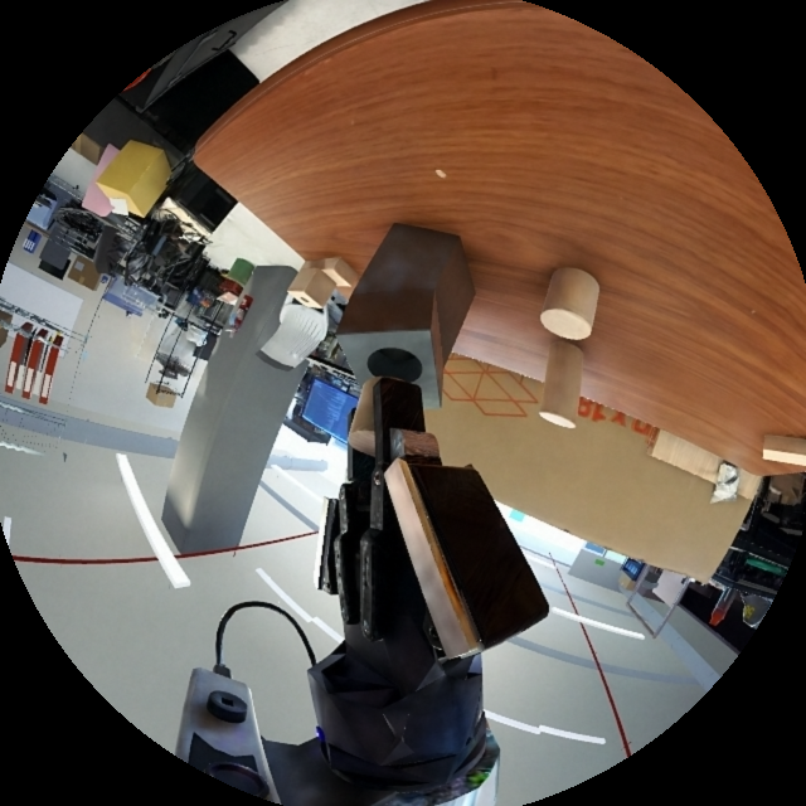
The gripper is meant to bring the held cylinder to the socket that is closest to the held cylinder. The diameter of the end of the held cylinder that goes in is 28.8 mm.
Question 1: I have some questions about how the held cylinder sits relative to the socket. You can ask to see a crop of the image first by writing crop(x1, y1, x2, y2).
crop(340, 310, 470, 440)
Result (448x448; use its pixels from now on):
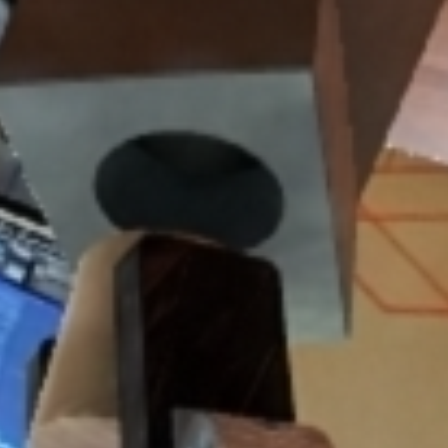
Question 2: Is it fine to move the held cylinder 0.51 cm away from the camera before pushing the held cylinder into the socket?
No. That move goes the wrong way. Swing the held cylinder's tail end 3 degrees right, pivoting on its leading end. Shift the held cylinder 0.51 cm towards the camera. Then push it straight in.
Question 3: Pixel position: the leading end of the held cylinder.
[172, 290]
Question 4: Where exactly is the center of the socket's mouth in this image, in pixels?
[188, 199]
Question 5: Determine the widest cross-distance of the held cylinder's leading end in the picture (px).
192
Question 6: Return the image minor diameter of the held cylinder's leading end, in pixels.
111
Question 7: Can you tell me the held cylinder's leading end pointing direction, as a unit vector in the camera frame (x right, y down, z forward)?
[0.17, -0.82, 0.55]
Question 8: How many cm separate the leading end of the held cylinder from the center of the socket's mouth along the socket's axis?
1.35 cm
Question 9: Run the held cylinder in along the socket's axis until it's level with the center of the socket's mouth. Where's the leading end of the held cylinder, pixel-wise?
[185, 219]
